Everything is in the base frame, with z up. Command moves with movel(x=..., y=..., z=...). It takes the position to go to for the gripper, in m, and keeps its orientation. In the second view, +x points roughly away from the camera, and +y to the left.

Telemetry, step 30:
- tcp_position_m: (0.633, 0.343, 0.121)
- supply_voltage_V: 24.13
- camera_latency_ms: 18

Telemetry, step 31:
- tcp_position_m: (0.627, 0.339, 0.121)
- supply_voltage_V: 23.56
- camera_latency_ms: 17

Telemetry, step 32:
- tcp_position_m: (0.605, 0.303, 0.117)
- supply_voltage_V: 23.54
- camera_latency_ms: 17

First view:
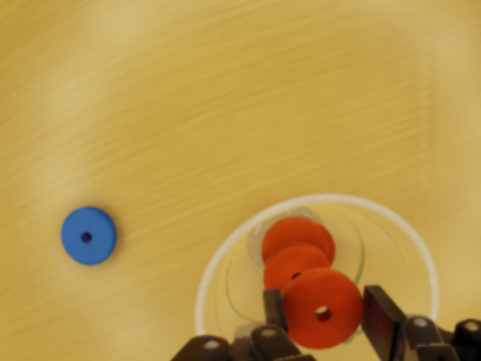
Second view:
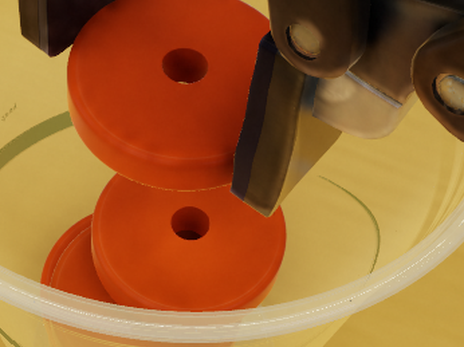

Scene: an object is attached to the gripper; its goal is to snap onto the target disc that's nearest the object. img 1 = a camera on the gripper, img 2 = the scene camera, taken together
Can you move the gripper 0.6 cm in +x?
movel(x=0.611, y=0.303, z=0.117)
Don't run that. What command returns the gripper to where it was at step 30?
movel(x=0.633, y=0.343, z=0.121)
